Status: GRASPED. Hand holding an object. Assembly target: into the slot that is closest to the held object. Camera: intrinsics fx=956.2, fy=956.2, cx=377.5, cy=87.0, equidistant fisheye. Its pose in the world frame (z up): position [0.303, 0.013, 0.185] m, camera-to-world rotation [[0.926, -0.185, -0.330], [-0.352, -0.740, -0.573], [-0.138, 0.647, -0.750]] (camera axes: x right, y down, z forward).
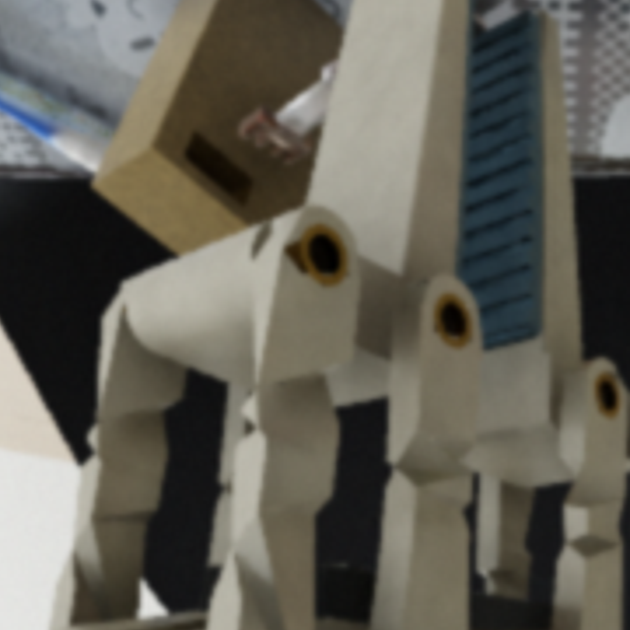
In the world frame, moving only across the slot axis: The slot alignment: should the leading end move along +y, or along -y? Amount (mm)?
+y, 0.6 mm
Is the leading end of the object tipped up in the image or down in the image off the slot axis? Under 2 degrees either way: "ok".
down
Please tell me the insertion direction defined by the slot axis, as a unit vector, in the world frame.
[-0.94, -0.34, 0.00]
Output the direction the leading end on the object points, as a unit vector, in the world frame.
[-0.92, -0.39, 0.09]
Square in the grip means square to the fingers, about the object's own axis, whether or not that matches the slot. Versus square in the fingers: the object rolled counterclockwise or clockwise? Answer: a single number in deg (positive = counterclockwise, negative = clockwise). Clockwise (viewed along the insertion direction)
2
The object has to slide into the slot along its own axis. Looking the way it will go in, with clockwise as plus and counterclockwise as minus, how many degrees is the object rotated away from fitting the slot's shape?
-13°
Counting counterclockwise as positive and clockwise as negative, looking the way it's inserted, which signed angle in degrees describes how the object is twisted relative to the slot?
13°
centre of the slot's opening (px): [219, 169]
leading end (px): [264, 144]
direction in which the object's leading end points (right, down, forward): [-0.73, 0.51, 0.46]
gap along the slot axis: 11.5 mm
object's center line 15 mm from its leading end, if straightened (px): [324, 110]
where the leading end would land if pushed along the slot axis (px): [223, 168]
